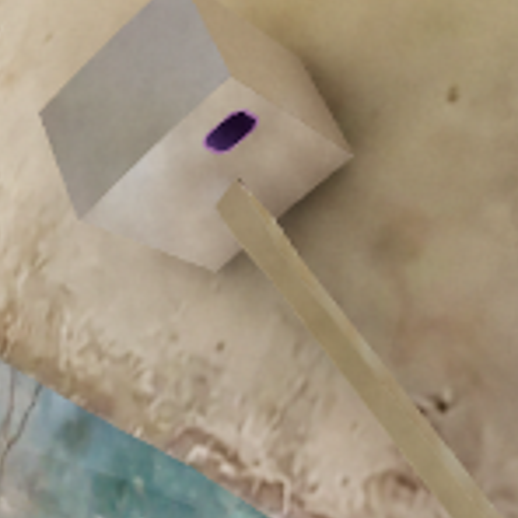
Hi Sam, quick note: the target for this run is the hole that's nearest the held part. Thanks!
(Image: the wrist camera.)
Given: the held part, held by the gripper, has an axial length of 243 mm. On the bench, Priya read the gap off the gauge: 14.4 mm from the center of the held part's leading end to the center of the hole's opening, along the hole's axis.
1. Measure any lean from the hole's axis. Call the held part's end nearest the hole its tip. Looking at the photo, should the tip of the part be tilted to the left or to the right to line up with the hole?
To the right.
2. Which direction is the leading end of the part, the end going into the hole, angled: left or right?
left
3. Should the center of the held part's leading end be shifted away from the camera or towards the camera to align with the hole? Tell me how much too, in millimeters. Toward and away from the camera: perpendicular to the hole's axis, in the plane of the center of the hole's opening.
towards, 1.1 mm
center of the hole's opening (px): (230, 132)
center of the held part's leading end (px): (226, 192)
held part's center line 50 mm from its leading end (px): (346, 348)
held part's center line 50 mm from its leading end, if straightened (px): (315, 372)
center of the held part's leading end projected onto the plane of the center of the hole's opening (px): (205, 148)
